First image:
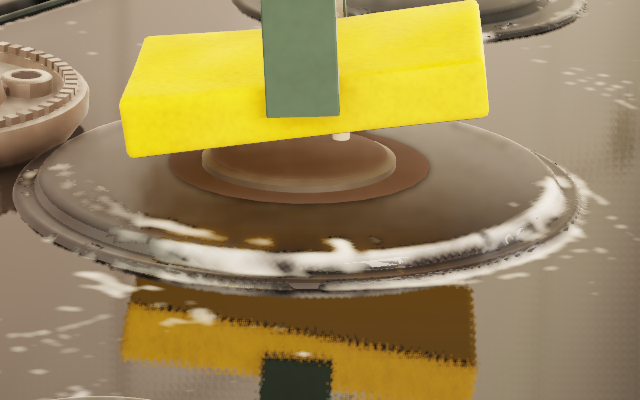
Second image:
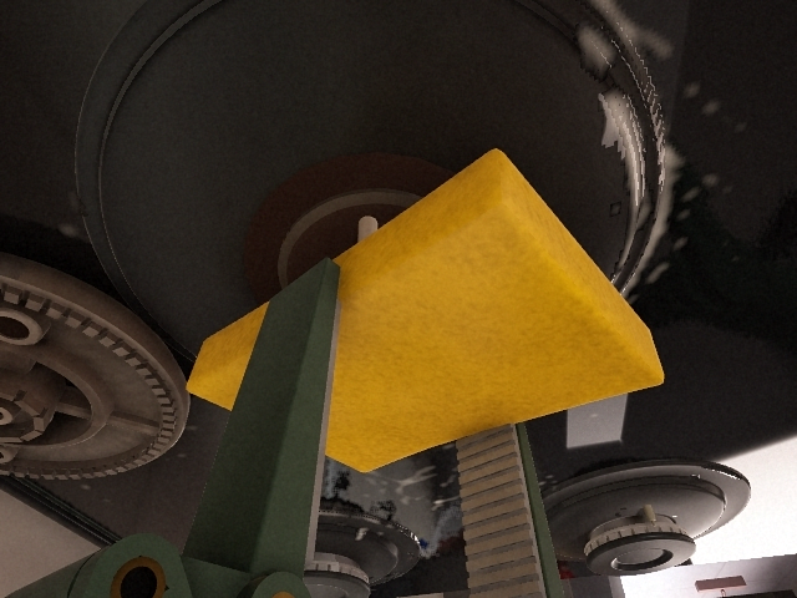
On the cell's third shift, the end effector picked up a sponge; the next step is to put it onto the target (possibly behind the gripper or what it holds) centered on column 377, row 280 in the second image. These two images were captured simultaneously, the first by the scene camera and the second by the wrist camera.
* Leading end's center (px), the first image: (312, 104)
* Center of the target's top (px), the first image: (299, 152)
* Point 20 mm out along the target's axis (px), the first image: (300, 96)
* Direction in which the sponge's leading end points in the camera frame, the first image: [0.13, 0.94, 0.31]
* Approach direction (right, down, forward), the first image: [-0.02, 0.95, 0.31]
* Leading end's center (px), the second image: (411, 332)
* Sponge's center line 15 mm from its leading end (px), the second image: (408, 373)
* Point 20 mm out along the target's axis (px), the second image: (377, 322)
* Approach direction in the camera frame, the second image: [-0.04, -0.69, 0.73]
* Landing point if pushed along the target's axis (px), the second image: (408, 290)
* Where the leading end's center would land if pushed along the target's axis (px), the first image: (311, 162)

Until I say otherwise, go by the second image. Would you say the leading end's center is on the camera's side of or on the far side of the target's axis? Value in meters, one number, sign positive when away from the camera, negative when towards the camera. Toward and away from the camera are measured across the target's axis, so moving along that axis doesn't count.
0.005

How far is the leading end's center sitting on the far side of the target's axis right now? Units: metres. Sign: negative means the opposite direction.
0.005

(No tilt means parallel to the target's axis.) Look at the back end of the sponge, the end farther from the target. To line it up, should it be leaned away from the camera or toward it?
Toward it

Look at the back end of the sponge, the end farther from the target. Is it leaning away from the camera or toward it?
Away

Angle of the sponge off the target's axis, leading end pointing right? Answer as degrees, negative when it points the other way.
6

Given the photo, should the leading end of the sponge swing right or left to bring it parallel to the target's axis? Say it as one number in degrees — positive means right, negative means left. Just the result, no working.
-6

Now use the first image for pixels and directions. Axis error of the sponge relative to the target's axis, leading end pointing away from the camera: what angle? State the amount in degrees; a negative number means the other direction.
0
